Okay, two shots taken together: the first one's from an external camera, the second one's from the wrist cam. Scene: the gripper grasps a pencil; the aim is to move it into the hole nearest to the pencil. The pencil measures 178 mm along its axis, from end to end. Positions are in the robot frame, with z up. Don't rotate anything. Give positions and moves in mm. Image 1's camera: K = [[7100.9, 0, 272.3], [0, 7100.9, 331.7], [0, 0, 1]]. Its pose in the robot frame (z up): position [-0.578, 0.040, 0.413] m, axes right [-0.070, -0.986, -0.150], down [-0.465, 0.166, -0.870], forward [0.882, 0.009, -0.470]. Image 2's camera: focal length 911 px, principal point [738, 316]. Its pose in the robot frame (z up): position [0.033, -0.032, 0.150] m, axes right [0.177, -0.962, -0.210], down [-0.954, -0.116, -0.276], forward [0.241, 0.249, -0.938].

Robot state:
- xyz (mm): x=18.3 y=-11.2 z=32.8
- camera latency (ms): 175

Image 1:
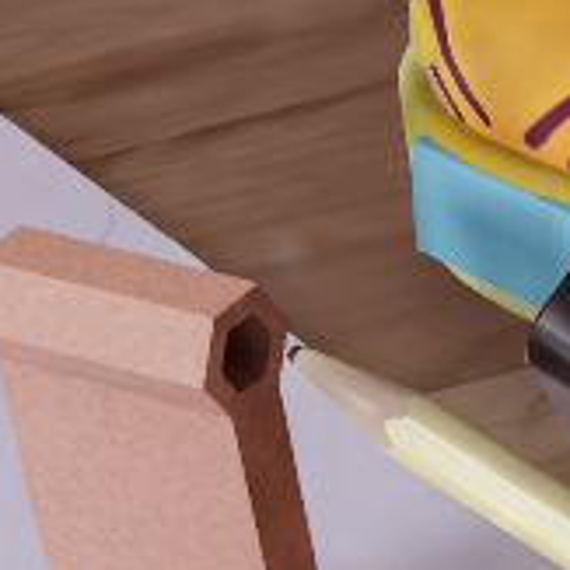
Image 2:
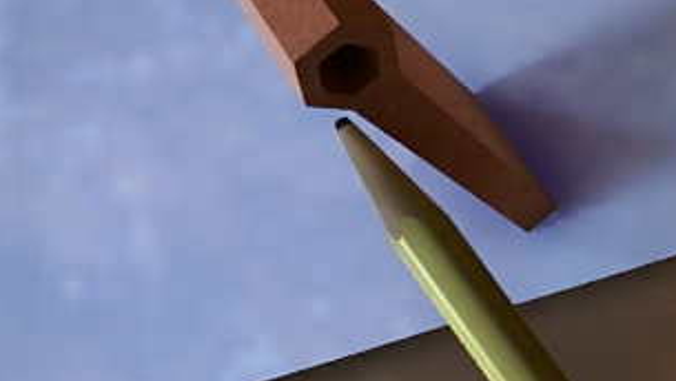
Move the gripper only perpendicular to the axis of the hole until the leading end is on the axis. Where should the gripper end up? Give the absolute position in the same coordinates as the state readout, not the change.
x=20.9 y=-13.6 z=28.4

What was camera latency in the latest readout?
175 ms

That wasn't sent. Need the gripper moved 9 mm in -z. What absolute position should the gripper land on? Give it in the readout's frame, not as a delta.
x=18.3 y=-11.2 z=23.8
